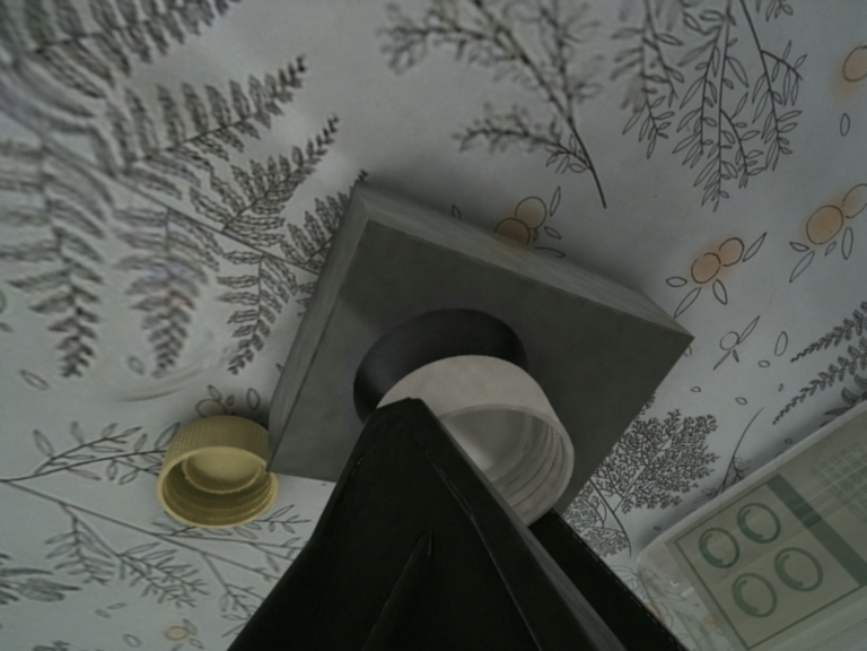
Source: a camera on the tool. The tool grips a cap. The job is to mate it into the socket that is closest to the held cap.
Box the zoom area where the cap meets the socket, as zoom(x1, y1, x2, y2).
zoom(270, 220, 590, 540)
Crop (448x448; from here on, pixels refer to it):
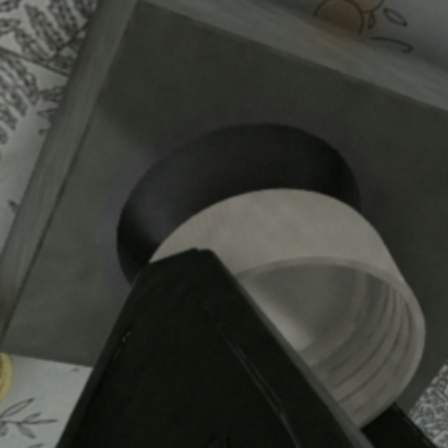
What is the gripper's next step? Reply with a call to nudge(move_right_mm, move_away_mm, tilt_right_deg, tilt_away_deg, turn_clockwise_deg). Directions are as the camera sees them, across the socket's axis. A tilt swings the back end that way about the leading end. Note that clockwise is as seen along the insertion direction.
nudge(0.0, -4.8, 2, -1, 0)
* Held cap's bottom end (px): (262,287)
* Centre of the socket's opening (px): (242,232)
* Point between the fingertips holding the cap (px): (319,321)
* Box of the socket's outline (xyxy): [116, 122, 361, 326]
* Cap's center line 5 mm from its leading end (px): (269,310)
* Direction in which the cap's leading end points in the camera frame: [-0.18, -0.53, 0.83]
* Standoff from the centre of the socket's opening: 8.6 mm
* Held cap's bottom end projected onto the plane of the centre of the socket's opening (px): (249,253)
